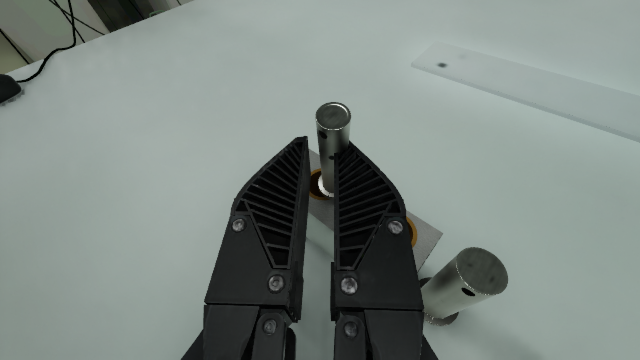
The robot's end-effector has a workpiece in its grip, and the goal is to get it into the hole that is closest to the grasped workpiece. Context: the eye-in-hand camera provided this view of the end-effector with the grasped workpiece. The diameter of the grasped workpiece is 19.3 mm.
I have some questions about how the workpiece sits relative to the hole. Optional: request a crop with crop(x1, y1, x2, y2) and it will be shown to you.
crop(250, 60, 450, 260)
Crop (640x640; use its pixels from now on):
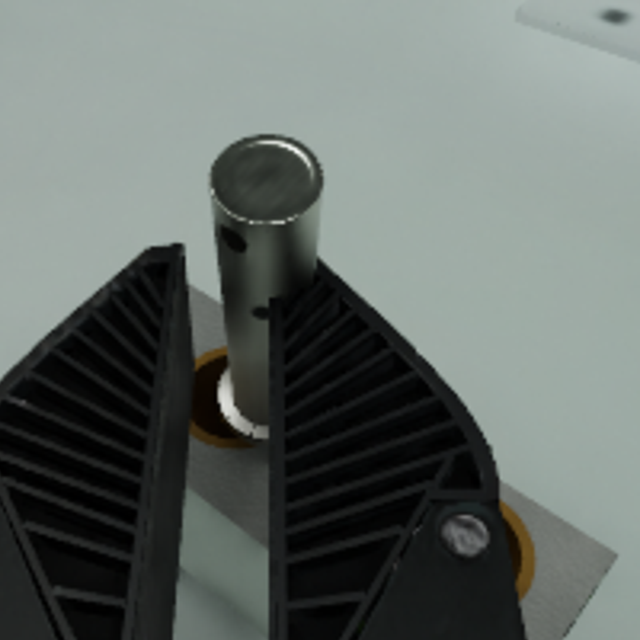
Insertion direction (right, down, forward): [0.06, 0.59, 0.80]
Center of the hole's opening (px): [236, 394]
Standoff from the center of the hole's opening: 0.36 cm

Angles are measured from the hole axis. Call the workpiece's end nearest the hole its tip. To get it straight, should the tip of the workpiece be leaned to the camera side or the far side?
Lean it 11° to the camera side.

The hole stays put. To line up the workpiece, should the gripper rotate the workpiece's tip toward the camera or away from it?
Rotate the tip 11° toward the camera.
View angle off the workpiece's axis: 24°
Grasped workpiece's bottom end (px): [268, 399]

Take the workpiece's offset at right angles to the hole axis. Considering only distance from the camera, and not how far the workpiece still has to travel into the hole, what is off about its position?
It is too close to the camera

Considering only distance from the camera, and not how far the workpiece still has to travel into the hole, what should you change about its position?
Move it farther from the camera
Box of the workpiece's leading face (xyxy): [217, 353, 320, 447]
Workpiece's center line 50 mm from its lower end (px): [266, 245]
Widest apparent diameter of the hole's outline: 105 px
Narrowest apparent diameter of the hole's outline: 85 px
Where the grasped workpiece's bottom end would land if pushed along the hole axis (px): [269, 409]
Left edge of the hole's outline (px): [184, 397]
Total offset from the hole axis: 0.73 cm
